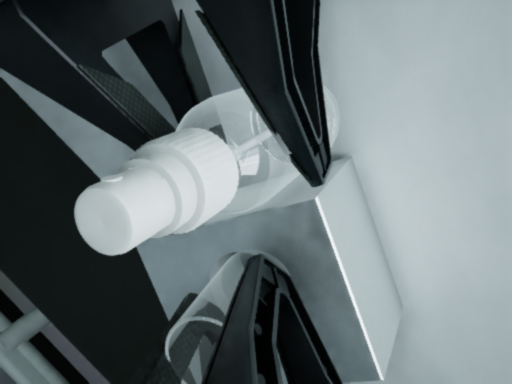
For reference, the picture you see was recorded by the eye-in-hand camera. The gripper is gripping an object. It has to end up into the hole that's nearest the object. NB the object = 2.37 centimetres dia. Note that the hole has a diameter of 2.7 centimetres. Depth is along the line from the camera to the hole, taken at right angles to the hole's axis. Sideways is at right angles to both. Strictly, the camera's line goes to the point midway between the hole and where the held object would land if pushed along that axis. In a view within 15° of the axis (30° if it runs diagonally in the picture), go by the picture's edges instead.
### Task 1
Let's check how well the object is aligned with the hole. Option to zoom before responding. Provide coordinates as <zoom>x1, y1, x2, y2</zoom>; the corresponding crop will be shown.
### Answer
<zoom>170, 184, 370, 384</zoom>
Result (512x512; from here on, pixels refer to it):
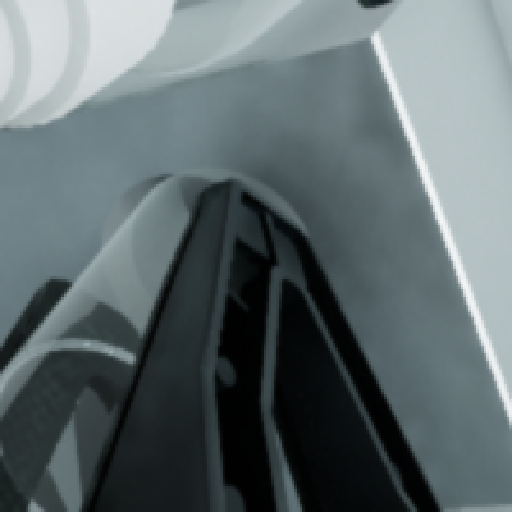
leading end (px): (221, 256)
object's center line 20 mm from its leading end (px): (166, 339)
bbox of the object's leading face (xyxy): [131, 167, 314, 342]
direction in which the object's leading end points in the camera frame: [0.30, -0.29, 0.91]

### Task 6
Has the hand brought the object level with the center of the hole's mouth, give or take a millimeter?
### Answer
no
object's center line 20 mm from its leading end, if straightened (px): (151, 342)
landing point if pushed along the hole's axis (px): (234, 240)

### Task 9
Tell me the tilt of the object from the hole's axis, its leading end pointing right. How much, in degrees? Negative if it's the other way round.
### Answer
-3

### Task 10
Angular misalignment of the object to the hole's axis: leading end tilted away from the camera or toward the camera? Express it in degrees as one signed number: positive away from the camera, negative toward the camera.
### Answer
5

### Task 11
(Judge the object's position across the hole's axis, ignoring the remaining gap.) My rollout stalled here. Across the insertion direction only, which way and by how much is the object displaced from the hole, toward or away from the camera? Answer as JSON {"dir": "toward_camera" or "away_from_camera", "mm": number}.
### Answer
{"dir": "toward_camera", "mm": 7.7}

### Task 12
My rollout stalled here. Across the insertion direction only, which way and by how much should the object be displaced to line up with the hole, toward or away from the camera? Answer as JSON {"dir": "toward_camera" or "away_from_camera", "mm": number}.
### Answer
{"dir": "away_from_camera", "mm": 7.7}
